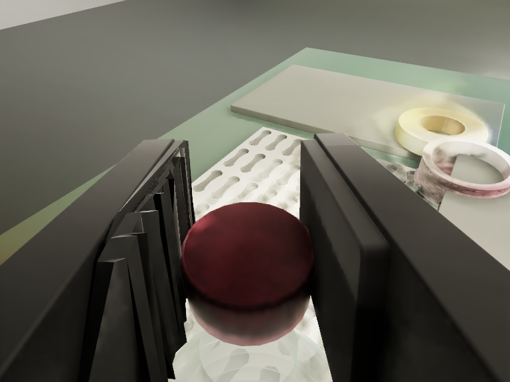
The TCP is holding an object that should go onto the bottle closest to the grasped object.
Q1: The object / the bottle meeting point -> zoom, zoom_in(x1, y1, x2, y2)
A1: zoom_in(140, 152, 370, 382)
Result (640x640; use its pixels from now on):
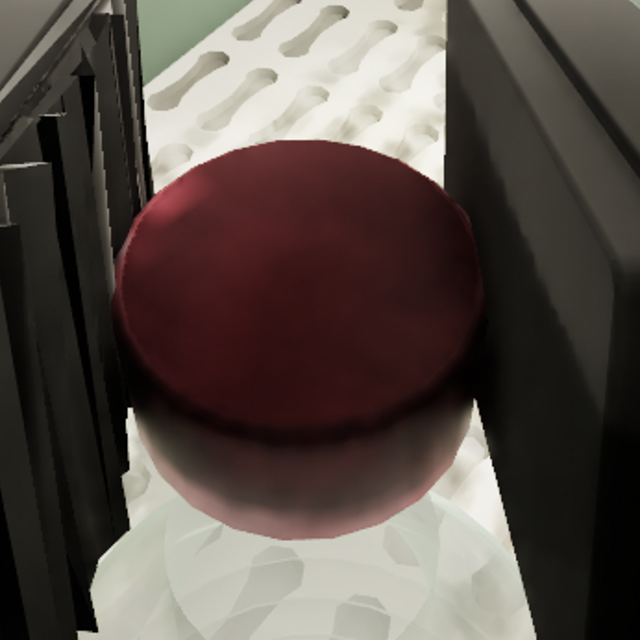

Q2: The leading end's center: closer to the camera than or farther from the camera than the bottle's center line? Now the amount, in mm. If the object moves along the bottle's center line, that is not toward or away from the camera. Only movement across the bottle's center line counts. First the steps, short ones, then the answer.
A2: Leading end at [304, 380], bottle at [302, 531]
Gap along the axis ≈ 14.0 mm
Pushed straight on, it lands at [307, 487]
Its miss has a component of 43.8 px farther from the camera
Scale that way ≈ 11.15 px/mm
Offset = 43.8 / 11.15 = 3.9 mm
So: 3.9 mm farther

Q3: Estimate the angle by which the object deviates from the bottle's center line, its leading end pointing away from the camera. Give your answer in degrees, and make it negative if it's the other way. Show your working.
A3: Leading end at [304, 380]
10 mm back along its center line: [301, 300]
If it were straight, that would be at [301, 288]
The difference has a component of 11.4 px closer to the camera
At about 10.85 px/mm, that's 11.4 / 10.85 = 1.1 mm
Its upper end leans asin(1.1 / 10) = 6° that way, so its leading end points farther from the camera
So: 6

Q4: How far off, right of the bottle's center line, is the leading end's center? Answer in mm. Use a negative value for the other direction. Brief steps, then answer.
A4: Leading end at [304, 380], bottle at [302, 531]
Gap along the axis ≈ 14.0 mm
Pushed straight on, it lands at [307, 487]
Its miss has a component of 6.8 px right
Scale that way ≈ 12.26 px/mm
Offset = 6.8 / 12.26 = 0.6 mm
So: 0.6

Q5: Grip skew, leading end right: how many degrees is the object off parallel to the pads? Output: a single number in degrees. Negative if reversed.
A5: 0

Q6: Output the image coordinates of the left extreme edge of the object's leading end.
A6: [134, 387]

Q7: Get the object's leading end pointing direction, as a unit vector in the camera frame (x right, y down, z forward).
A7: [0.01, 0.73, 0.69]
